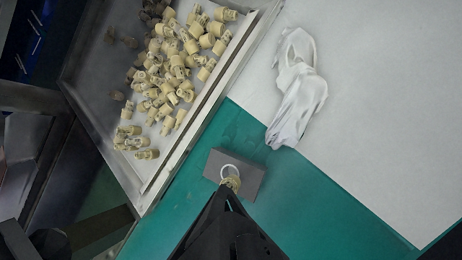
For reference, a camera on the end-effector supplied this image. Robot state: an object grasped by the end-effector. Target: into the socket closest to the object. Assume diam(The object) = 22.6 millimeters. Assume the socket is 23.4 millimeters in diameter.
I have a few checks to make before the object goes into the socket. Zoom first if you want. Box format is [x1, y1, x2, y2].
[200, 150, 300, 250]
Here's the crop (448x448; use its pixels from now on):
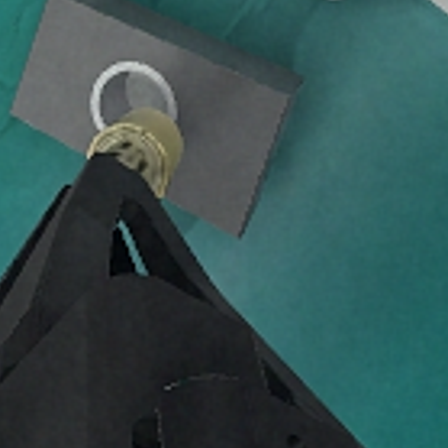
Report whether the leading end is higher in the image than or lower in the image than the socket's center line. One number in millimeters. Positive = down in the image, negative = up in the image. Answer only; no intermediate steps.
5.8
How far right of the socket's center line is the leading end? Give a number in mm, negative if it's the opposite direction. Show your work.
Leading end at (149, 142), socket at (132, 107)
Gap along the axis ≈ 12.5 mm
Pushed straight in, it lands at (163, 130)
Its miss has a component of 30.8 px right
Scale that way ≈ 3.07 px/mm
Offset = 30.8 / 3.07 = 10.0 mm
So: 10.0
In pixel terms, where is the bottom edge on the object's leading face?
(149, 177)
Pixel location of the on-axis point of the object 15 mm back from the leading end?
(132, 161)
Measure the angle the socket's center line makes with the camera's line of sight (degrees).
26°
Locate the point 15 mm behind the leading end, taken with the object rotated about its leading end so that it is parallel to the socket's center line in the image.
(129, 158)
